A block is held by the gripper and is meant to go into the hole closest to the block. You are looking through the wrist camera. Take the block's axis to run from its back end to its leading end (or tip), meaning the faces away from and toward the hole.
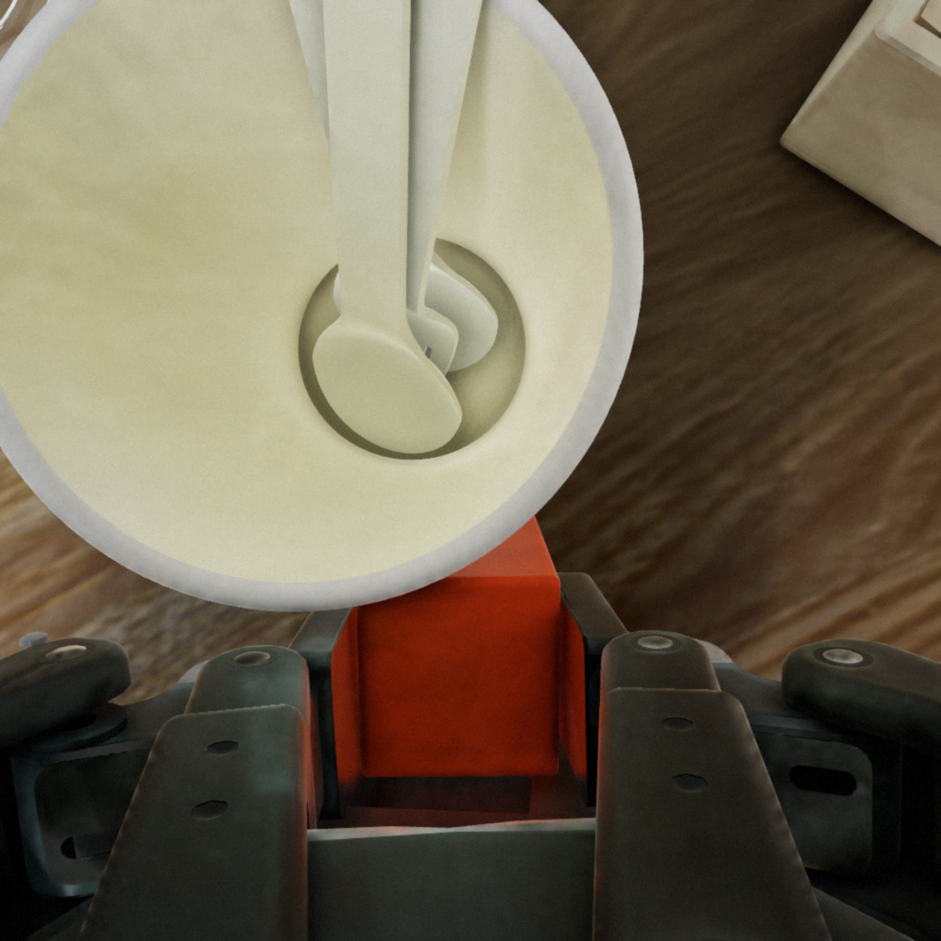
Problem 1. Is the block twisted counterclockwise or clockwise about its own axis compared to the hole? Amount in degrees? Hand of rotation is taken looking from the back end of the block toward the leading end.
5° counterclockwise
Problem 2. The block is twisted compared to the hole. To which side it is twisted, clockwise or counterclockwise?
Counterclockwise
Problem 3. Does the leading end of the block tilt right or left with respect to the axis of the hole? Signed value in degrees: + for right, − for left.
0
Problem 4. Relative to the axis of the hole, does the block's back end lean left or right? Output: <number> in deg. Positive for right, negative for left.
0
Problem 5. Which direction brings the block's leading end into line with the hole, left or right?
Left
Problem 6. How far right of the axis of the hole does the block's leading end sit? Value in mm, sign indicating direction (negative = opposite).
3
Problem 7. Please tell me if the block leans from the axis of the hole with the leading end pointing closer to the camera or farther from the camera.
Farther
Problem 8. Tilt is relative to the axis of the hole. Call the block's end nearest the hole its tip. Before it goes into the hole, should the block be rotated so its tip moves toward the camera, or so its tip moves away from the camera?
It should be rotated so its tip moves toward the camera.
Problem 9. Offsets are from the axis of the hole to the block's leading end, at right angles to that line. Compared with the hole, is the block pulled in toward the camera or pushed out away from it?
Pushed out
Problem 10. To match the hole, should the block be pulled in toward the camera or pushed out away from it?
Pulled in
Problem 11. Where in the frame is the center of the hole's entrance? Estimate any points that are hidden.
(447, 728)
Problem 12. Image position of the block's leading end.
(461, 694)
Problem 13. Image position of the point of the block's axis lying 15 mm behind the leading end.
(461, 613)
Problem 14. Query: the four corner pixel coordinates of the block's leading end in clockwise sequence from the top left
(396, 638), (530, 637), (559, 778), (360, 779)
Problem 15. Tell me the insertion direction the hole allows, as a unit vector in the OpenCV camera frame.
[0.00, 1.00, 0.07]
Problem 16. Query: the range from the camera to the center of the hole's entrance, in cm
15.3 cm
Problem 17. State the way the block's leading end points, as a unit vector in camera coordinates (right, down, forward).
[0.01, 0.99, 0.15]
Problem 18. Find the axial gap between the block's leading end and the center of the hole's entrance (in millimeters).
5
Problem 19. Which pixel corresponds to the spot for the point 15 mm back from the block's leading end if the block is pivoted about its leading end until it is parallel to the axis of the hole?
(461, 611)
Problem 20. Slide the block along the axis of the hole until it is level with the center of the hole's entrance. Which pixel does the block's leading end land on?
(462, 724)
